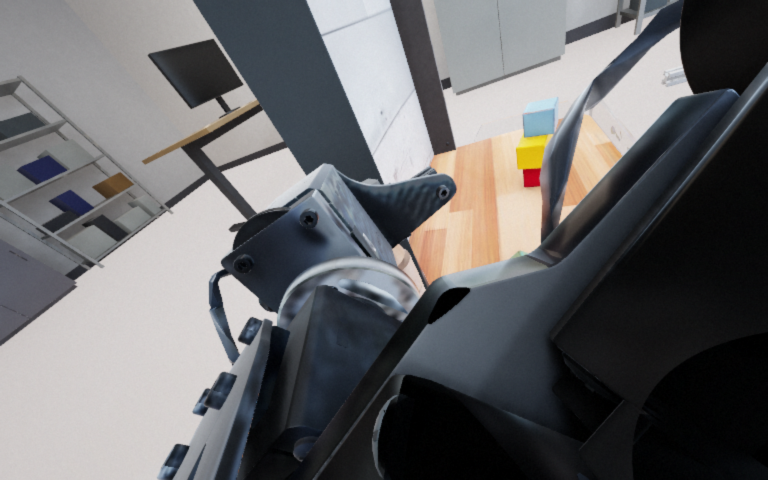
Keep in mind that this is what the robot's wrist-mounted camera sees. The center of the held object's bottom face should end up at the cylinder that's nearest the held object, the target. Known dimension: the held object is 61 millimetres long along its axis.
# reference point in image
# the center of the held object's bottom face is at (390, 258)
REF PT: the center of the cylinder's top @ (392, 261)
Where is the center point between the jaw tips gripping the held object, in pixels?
(353, 206)
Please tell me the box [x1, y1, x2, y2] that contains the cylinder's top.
[374, 247, 410, 276]
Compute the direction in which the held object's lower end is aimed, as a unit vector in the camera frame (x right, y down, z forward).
[0.49, 0.66, 0.57]
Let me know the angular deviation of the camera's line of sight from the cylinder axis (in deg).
49°
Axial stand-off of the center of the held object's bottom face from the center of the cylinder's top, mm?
3.4 mm
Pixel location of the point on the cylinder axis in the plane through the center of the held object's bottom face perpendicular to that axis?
(390, 258)
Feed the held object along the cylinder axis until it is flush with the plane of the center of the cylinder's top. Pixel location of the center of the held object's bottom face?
(391, 261)
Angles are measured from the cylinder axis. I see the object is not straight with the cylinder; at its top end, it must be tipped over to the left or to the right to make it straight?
It must be tipped to the right.
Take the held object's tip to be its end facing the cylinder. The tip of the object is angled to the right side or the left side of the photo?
It is angled to the right side.
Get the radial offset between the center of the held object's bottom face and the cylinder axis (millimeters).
0.2 mm
